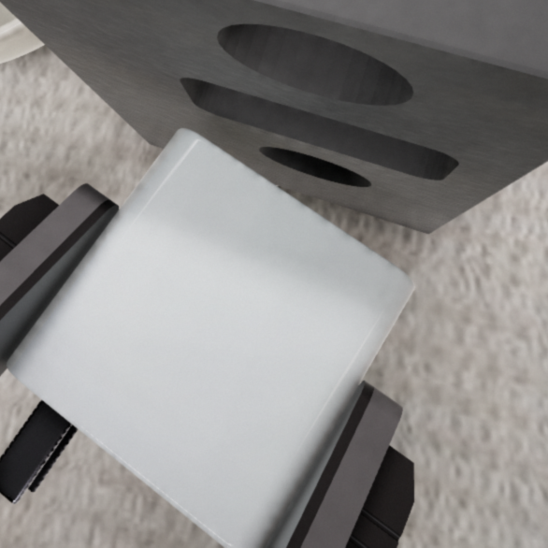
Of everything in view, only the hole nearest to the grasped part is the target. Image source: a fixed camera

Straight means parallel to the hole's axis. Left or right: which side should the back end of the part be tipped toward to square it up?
Right
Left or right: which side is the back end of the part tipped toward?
Left
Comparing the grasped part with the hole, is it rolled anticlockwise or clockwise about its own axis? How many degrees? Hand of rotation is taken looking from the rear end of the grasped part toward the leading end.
4.3° clockwise
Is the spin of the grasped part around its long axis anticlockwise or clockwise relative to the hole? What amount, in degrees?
4.3° clockwise
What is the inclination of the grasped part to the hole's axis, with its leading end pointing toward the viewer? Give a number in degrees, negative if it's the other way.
-7.1
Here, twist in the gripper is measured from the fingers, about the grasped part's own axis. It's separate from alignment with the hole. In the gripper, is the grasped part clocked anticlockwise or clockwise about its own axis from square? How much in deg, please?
1.8° clockwise
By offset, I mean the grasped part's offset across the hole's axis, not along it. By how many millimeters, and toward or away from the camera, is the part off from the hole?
4.8 mm away from the camera.
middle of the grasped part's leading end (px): [289, 212]
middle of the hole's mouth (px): [313, 130]
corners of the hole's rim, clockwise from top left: [174, 72], [464, 158], [439, 183], [197, 109]
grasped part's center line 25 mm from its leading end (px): [212, 329]
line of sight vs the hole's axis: 78.4°
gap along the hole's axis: 15.1 mm
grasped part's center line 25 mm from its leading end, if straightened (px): [247, 347]
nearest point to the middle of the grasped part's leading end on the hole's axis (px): [289, 209]
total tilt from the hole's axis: 17.1°
